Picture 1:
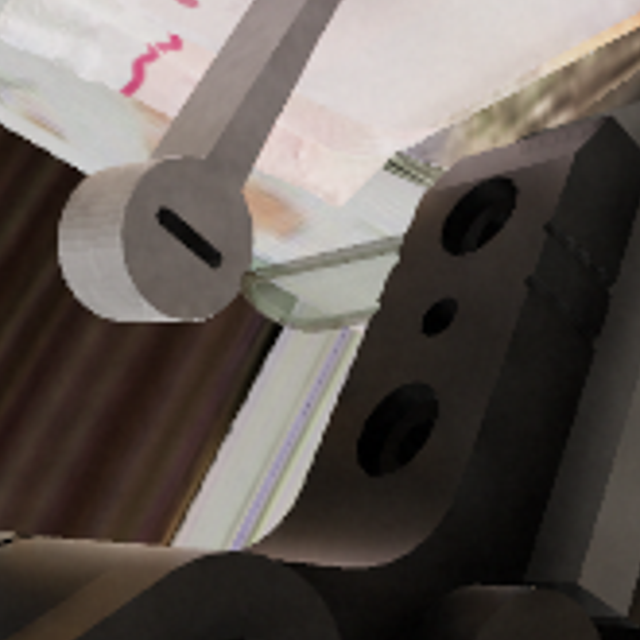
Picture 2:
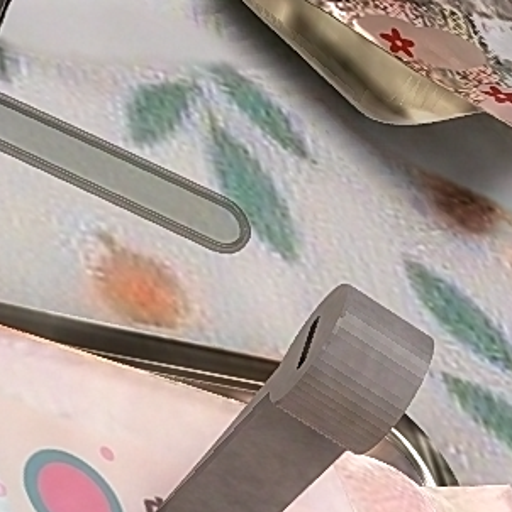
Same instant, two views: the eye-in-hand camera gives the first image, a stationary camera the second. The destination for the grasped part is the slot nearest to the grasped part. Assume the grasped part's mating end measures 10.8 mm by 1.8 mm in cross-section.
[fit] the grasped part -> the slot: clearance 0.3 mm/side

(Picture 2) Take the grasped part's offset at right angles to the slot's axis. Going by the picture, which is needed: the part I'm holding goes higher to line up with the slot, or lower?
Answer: lower
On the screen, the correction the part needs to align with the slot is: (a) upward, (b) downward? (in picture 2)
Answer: (b) downward
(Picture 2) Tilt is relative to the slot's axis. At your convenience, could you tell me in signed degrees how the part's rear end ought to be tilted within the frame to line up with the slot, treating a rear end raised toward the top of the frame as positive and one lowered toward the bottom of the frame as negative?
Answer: +8°
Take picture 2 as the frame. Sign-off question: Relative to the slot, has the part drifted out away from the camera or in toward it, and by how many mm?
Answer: In toward the camera, 2.7 mm
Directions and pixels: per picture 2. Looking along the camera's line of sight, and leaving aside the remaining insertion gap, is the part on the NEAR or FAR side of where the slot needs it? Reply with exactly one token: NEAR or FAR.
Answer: NEAR
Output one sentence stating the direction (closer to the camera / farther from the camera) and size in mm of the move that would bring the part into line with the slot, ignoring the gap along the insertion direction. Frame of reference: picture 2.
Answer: Move it 2.7 mm farther from the camera.
